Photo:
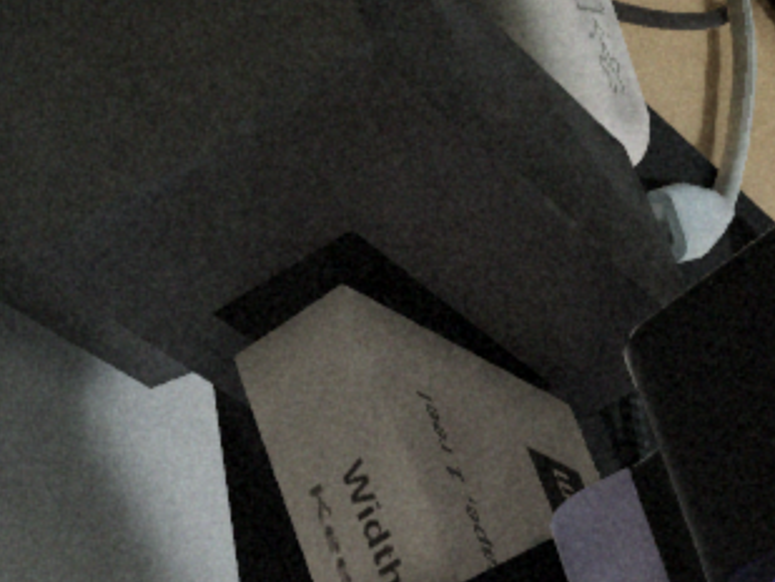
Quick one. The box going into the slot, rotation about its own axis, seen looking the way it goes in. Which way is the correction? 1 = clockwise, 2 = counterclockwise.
1

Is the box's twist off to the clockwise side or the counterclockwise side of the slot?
counterclockwise

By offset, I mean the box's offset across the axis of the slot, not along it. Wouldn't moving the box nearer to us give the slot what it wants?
Yes

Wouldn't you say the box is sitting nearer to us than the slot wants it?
No

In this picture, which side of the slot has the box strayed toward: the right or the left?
It has strayed toward the right.

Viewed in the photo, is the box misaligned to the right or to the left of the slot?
Right

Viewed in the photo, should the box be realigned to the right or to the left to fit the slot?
Left
